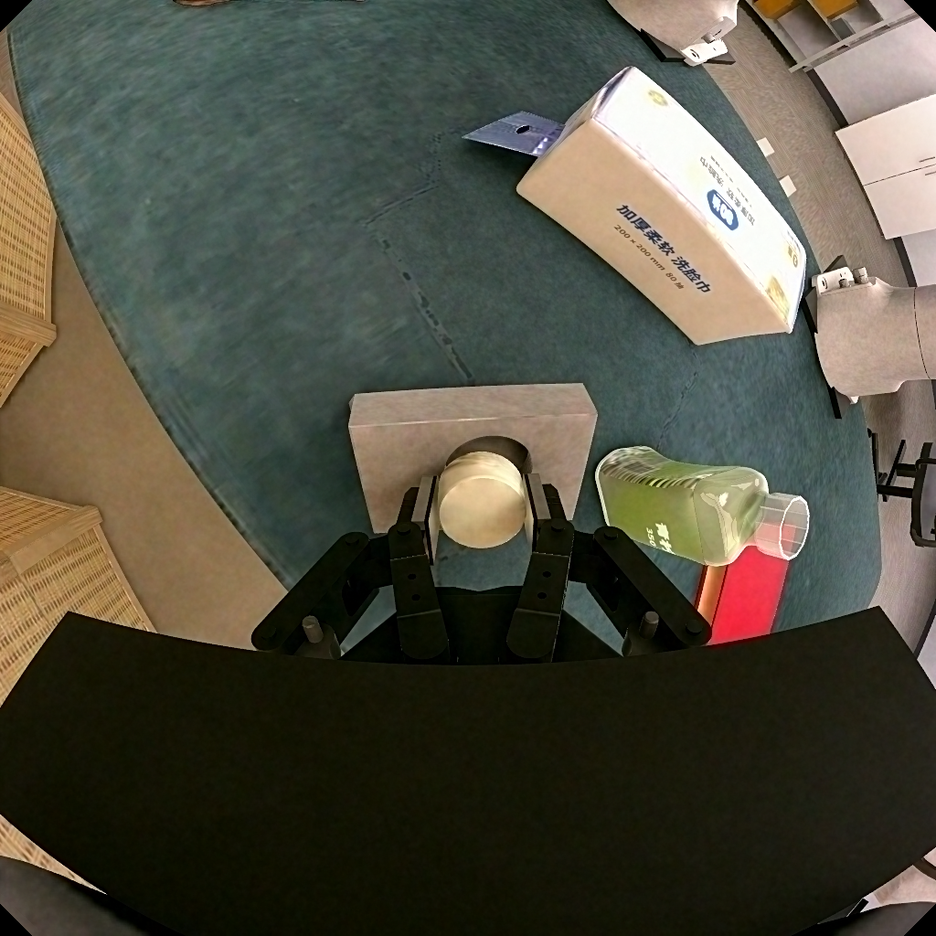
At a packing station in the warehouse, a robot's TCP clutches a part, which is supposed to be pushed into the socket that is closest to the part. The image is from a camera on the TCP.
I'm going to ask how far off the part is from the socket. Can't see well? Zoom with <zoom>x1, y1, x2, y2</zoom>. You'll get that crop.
<zoom>350, 340, 570, 560</zoom>
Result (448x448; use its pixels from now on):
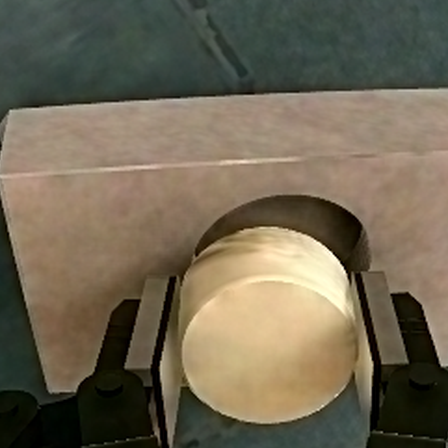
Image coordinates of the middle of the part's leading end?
(265, 304)
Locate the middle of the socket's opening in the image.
(282, 264)
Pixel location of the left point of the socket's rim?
(193, 278)
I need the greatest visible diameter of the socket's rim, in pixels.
181 px
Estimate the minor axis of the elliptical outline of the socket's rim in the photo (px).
129 px
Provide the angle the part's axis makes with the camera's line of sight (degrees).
32°
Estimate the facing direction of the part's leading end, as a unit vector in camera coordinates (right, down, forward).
[-0.01, -0.48, 0.87]
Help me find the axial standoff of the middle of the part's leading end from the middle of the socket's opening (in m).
0.0121 m
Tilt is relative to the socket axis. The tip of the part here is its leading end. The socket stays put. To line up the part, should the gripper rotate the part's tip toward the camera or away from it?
Rotate the tip 15° toward the camera.
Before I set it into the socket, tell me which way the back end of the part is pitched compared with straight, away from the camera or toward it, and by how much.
Toward the camera by 15°
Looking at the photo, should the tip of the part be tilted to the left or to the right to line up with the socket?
To the left.
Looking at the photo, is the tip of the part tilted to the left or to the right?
To the right.
